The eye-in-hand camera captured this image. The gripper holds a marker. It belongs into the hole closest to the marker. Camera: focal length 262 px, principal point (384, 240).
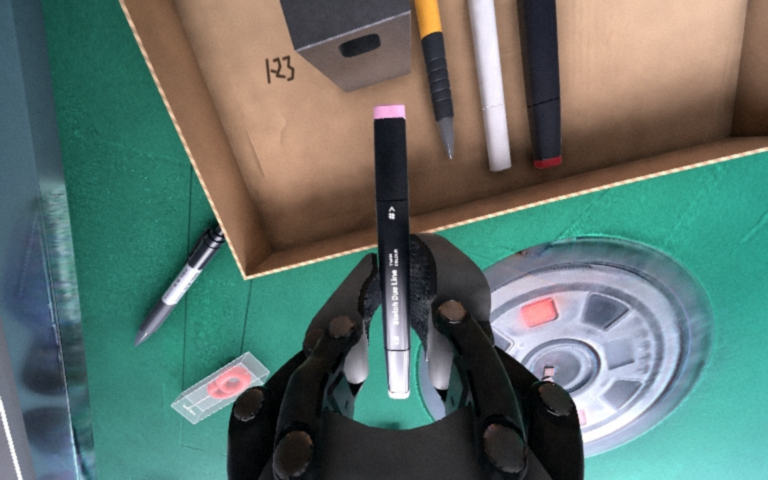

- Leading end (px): (389, 105)
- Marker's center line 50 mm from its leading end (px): (393, 224)
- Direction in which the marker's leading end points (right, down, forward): [-0.05, -0.94, -0.34]
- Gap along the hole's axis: 22.2 mm
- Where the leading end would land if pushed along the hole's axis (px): (375, 41)
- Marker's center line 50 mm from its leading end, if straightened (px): (414, 222)
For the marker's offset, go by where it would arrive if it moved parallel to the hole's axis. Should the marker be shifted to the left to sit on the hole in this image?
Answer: Yes
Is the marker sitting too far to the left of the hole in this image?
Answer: No
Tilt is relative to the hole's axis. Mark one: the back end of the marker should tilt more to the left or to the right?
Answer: right
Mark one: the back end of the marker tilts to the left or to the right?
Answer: left
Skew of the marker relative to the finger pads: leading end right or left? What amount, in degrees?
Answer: Right, 1.4 deg
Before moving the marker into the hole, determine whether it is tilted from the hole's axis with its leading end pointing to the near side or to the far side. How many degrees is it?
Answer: Near side, 1.2 deg
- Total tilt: 11.2 deg
